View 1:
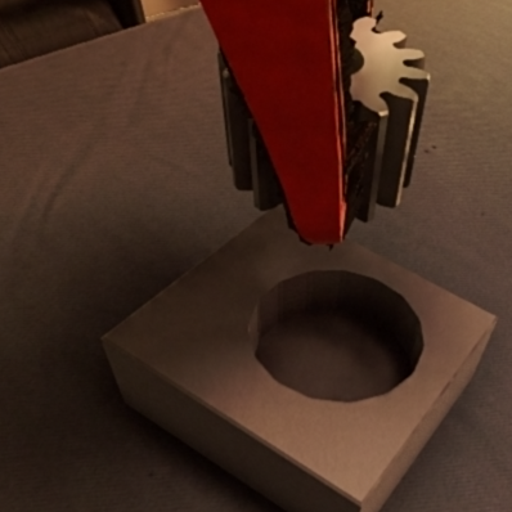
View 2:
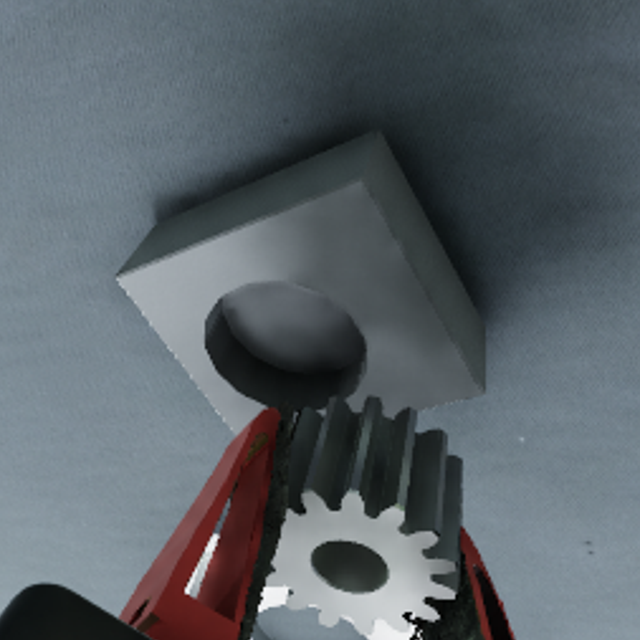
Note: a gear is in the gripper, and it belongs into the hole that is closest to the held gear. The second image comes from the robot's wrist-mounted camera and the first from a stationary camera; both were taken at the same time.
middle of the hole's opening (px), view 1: [337, 330]
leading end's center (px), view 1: [321, 168]
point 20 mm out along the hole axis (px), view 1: [344, 269]
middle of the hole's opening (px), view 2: [284, 350]
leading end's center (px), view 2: [369, 465]
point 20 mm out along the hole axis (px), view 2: [264, 406]
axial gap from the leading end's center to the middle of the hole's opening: 27.1 mm
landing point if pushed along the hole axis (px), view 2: [383, 381]
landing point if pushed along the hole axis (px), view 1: [315, 257]

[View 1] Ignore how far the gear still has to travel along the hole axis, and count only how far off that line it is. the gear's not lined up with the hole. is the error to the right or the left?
to the left

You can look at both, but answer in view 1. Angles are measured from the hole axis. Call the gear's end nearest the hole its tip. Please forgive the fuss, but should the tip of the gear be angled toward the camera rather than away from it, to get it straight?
Yes

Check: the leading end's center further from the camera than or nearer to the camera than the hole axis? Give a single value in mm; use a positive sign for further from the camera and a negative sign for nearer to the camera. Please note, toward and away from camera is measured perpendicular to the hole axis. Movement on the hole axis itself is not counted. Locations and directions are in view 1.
25.8

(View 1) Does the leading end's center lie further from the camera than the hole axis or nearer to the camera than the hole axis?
further
